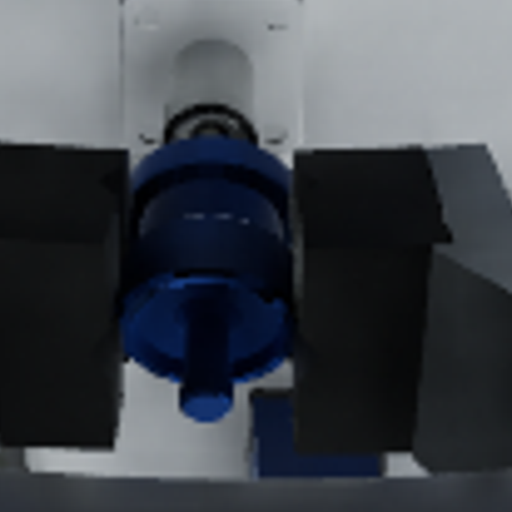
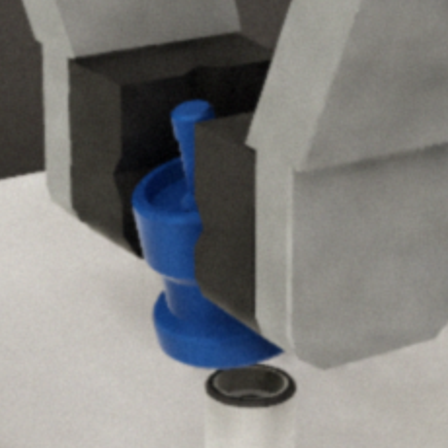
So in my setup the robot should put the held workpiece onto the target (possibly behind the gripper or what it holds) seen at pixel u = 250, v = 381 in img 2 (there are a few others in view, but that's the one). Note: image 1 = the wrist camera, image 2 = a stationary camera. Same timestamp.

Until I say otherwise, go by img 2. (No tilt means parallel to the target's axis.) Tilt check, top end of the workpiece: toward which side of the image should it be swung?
Right
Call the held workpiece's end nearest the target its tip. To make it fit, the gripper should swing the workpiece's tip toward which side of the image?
Left
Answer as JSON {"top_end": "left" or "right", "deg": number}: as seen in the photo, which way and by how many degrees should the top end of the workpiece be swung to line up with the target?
{"top_end": "right", "deg": 11}
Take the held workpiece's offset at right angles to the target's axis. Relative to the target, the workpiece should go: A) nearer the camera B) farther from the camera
B
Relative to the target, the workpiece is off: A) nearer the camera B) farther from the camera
A
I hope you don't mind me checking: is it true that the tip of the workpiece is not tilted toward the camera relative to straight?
Yes
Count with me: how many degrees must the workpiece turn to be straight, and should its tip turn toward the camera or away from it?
6 degrees, toward the camera.
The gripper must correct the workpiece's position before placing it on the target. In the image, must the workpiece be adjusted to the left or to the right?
To the right
